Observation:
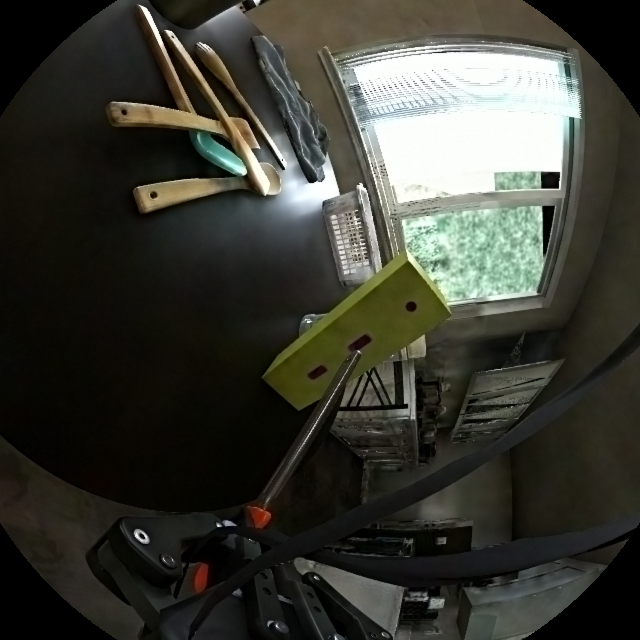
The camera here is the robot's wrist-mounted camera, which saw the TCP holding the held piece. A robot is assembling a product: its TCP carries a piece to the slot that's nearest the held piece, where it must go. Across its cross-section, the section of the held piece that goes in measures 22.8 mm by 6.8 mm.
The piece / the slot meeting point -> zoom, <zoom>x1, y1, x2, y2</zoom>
<zoom>300, 290, 410, 400</zoom>
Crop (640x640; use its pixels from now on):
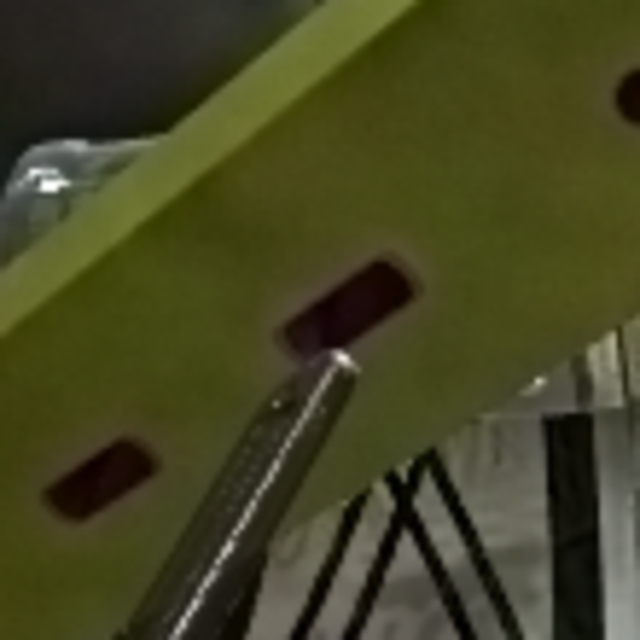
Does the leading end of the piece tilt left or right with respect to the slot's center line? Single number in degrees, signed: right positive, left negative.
9
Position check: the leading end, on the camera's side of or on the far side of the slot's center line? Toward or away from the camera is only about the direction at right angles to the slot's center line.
Far side
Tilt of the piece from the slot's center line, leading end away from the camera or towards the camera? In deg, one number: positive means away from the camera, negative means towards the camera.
-6
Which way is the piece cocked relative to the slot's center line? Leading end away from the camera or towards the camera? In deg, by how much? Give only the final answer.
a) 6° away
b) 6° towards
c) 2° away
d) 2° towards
b
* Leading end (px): x=321, y=370
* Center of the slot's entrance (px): x=347, y=312
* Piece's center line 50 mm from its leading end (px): x=208, y=563
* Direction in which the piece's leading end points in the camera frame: [0.43, -0.48, 0.76]
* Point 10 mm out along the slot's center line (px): x=339, y=343
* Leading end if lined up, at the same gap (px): x=339, y=341
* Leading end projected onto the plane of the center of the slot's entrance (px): x=329, y=341
